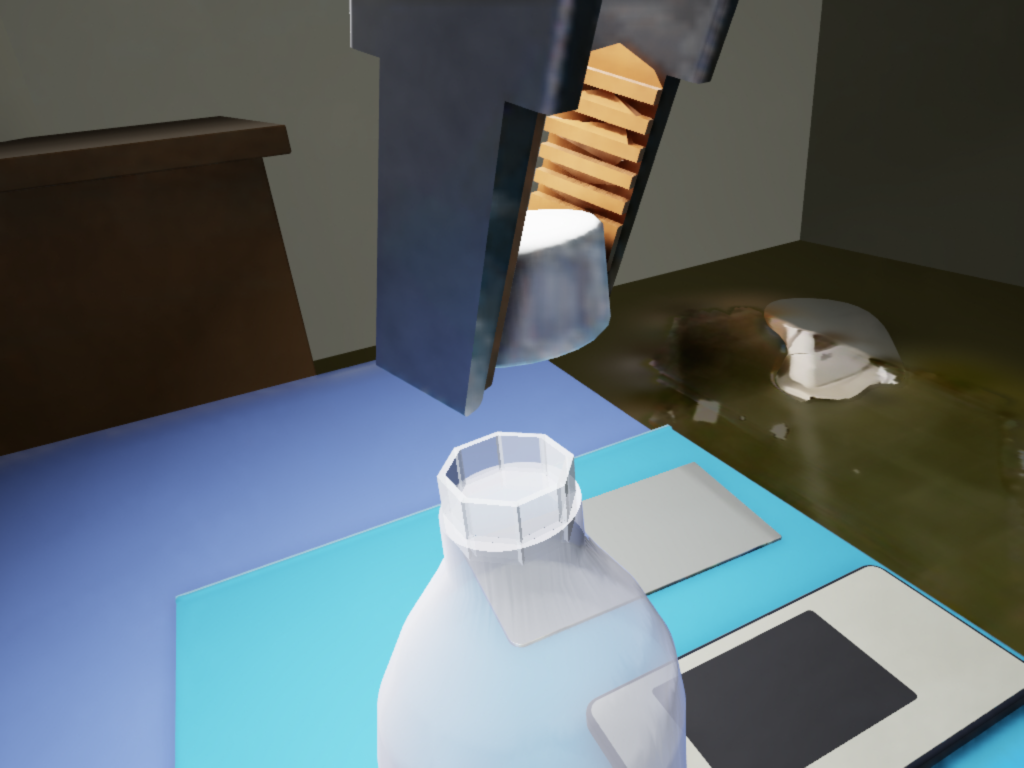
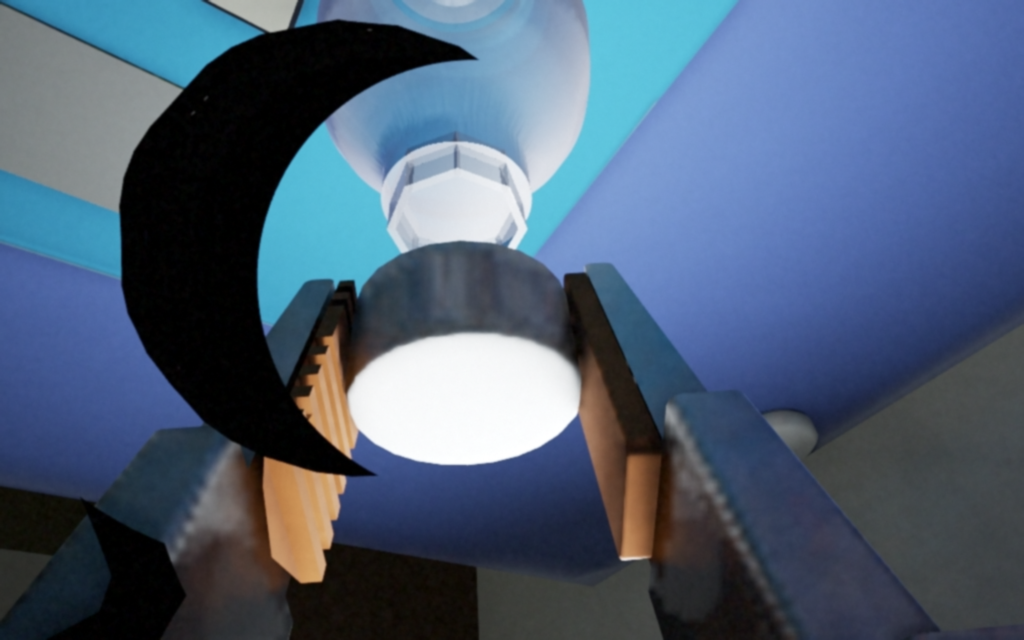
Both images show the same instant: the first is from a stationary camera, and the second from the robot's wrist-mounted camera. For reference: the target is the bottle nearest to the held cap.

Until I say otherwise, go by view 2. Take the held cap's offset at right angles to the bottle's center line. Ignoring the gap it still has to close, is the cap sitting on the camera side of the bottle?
Yes

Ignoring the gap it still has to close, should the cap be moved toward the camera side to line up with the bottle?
No

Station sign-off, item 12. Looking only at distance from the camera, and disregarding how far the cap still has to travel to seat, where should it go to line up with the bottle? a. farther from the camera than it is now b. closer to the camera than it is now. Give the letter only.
a

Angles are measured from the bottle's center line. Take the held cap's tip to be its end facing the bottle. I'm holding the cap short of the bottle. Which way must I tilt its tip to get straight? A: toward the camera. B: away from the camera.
B

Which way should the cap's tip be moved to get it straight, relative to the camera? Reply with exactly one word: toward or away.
away

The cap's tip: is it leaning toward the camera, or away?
toward
